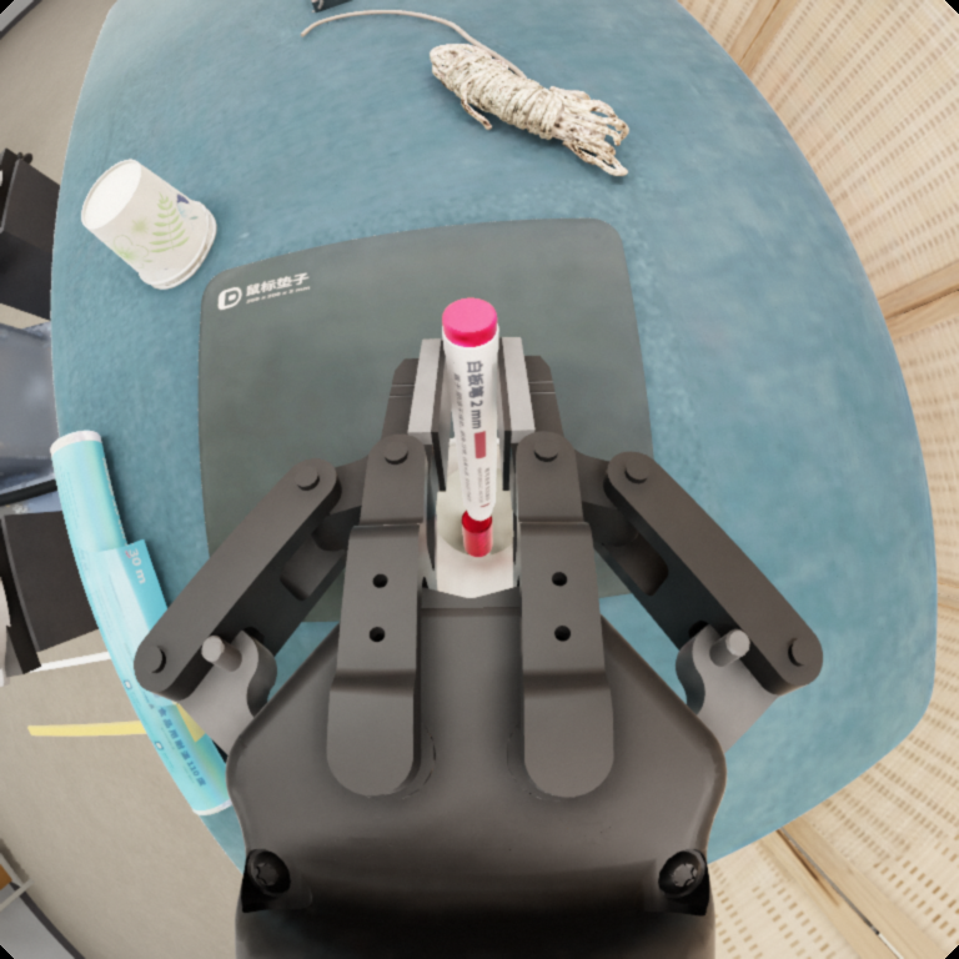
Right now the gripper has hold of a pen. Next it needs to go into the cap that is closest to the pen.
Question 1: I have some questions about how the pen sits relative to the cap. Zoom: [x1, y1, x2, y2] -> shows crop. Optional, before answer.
[410, 450, 540, 580]
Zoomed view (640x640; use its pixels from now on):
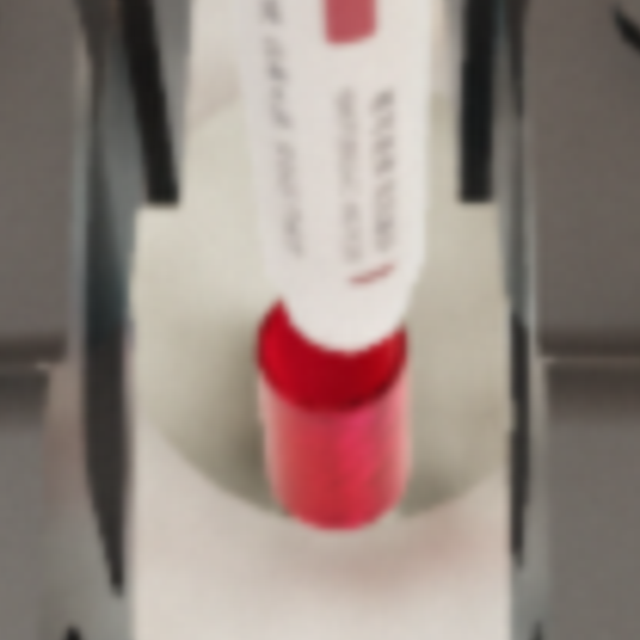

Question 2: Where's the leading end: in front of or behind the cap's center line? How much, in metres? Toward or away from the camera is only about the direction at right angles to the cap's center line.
In front, 0.0016 m

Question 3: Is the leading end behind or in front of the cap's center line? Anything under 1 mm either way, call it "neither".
In front

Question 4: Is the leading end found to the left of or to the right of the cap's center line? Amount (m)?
Right, 0.0018 m

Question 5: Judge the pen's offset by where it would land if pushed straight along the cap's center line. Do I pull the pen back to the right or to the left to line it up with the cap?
left

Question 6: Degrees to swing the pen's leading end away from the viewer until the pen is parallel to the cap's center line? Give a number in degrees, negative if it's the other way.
-7

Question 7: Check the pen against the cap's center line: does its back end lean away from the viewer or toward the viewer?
Toward
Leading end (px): [349, 339]
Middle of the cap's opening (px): [331, 344]
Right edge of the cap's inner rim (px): [397, 341]
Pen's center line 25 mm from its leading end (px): [344, 242]
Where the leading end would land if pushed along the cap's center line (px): [350, 358]
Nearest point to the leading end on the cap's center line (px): [330, 326]
